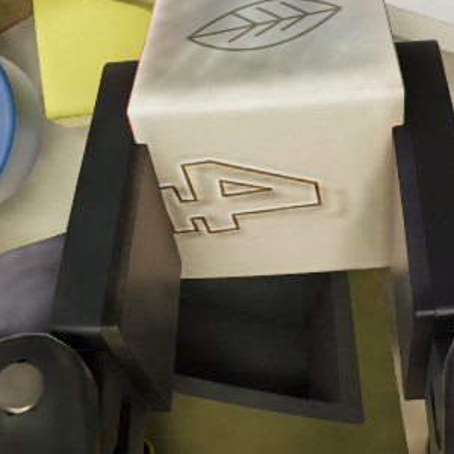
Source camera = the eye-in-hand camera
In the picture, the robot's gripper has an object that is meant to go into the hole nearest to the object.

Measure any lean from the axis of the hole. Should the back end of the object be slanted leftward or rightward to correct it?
It should be slanted rightward.

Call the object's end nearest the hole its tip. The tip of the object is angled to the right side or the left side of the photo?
It is angled to the right side.

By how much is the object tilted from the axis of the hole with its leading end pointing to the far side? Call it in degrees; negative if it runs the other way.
15.3

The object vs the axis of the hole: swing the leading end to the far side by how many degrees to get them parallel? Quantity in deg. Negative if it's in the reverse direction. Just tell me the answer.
-15.3

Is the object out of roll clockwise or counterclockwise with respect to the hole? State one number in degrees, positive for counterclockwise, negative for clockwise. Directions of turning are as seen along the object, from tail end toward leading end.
1.2

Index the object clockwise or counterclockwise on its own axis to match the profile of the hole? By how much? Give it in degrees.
Clockwise, 1.2°

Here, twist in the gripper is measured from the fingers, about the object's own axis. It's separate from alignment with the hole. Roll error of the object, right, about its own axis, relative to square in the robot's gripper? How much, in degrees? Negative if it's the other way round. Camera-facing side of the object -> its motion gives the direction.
0.7

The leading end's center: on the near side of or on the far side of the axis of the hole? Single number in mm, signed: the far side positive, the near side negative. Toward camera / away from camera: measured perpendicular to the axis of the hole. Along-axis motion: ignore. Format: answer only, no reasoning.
-1.5

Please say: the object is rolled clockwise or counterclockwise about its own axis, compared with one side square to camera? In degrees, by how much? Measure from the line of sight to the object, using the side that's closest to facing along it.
Clockwise, 4.5°

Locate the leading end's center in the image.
(285,196)

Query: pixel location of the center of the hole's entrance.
(241,311)

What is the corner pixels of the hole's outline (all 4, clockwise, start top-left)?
(158,229), (329,267), (341,404), (130,364)

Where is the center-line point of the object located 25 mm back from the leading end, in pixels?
(267,53)

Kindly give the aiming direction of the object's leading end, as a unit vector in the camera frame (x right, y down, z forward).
[0.09, 0.81, 0.58]

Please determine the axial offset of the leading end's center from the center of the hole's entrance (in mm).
25.6 mm

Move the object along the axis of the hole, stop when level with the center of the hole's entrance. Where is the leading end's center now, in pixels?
(242,318)

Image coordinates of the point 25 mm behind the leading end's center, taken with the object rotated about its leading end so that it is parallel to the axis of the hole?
(339,41)
